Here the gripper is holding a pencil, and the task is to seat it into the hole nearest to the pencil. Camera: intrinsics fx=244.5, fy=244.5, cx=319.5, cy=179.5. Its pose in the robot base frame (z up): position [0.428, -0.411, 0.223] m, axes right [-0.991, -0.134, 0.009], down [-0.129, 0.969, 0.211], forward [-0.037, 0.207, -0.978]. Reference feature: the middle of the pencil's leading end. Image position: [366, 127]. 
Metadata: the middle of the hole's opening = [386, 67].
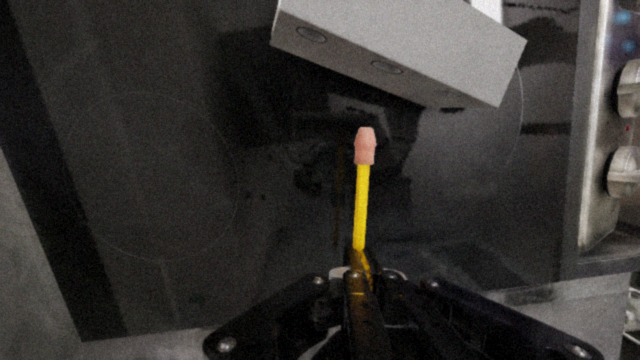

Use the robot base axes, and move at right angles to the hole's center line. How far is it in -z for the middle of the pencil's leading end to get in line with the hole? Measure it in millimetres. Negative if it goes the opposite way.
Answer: -0.1
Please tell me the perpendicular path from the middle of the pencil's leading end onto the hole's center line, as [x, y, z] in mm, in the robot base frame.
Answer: [-0.5, 0.1, 0.1]
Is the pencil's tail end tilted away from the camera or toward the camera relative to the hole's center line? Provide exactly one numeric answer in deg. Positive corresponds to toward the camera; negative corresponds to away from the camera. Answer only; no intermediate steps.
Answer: 0
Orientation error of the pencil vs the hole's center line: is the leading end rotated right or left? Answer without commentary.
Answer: Left
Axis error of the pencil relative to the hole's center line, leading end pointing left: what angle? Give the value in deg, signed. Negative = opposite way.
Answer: +15
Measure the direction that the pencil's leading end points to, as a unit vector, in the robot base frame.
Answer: [0.10, -0.99, -0.05]
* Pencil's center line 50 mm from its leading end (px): [361, 207]
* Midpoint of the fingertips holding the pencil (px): [356, 260]
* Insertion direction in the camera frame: [0.29, -0.94, -0.20]
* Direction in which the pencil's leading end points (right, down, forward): [0.04, -0.99, -0.16]
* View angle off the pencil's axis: 87°
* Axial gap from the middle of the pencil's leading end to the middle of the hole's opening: 35.3 mm
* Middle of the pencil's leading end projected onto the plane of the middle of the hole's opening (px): [385, 67]
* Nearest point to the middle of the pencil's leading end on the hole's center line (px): [366, 127]
